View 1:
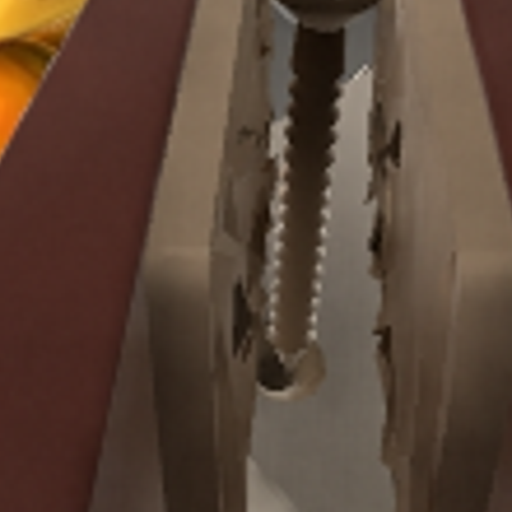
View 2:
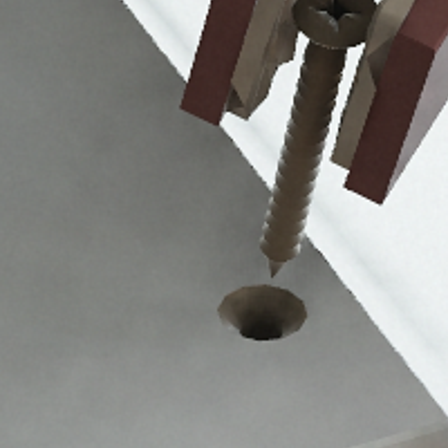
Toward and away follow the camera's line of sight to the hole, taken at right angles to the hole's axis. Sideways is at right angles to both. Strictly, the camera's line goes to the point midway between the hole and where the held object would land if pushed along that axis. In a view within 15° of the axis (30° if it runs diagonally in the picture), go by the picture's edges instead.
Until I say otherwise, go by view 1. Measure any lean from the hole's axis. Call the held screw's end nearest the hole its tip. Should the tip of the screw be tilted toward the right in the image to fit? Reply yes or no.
no
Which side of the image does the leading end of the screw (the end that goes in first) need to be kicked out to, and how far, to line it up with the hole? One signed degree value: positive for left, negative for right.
14°
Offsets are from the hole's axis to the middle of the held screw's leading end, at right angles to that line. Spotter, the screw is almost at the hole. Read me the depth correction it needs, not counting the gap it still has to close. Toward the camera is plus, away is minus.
-2.2 mm
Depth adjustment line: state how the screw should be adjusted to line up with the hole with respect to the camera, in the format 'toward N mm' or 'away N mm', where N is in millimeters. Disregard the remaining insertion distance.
away 2.2 mm
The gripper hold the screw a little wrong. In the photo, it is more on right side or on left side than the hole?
Right side
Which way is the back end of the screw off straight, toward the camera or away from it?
Away from the camera, by 7°.
